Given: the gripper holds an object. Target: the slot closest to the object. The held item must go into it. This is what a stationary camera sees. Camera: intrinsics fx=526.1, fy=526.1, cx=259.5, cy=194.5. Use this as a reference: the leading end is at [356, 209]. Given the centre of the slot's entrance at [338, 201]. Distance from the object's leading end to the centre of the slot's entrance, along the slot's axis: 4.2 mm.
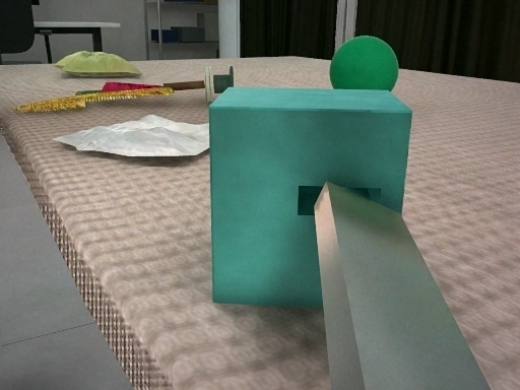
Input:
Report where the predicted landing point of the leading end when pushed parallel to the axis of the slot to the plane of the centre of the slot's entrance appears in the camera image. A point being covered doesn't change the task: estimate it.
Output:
[355, 204]
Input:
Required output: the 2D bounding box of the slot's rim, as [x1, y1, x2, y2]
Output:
[297, 185, 381, 218]
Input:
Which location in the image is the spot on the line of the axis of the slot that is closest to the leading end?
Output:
[339, 207]
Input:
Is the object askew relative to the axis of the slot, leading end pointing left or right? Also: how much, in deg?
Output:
0 degrees
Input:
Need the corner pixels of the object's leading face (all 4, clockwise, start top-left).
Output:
[326, 180], [400, 212], [386, 237], [313, 206]
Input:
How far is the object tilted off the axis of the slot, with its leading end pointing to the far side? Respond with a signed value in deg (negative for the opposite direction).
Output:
0
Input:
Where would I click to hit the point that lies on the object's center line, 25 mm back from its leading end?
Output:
[369, 249]
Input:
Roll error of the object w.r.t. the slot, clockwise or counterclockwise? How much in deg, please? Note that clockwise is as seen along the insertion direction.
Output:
23 degrees clockwise
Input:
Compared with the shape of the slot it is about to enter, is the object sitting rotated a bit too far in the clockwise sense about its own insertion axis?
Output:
Yes
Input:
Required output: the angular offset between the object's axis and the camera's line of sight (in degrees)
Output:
21
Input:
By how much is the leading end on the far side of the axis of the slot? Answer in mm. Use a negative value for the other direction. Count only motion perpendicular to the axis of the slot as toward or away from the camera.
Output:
+1.8
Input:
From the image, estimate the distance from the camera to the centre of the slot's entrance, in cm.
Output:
14.5 cm
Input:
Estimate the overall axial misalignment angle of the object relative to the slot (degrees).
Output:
0
